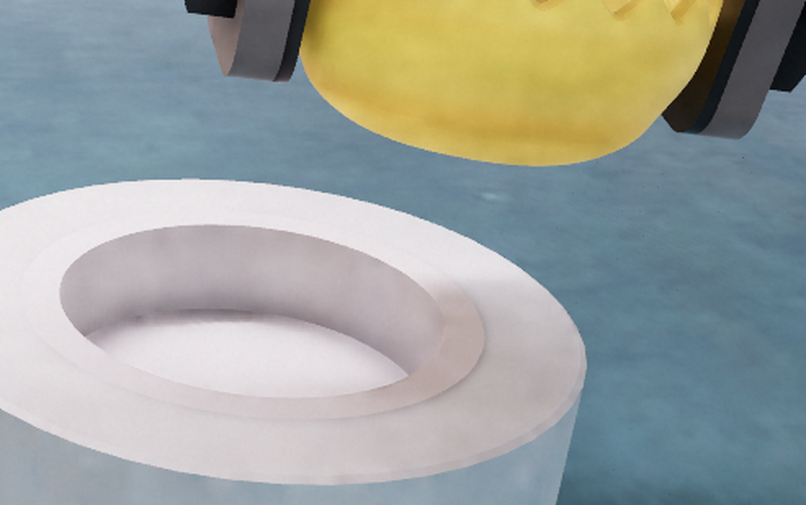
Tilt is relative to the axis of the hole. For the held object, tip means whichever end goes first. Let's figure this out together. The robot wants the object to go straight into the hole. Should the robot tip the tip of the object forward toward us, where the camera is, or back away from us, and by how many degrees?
Back away from us, 8 degrees.
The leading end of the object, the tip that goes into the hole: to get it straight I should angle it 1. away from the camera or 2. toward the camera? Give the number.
1
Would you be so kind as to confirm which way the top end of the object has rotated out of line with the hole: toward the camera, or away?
Away
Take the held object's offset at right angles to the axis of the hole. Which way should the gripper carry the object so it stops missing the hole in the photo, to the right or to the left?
It should carry it to the left.
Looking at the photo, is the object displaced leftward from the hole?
No
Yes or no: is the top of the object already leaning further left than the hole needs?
no
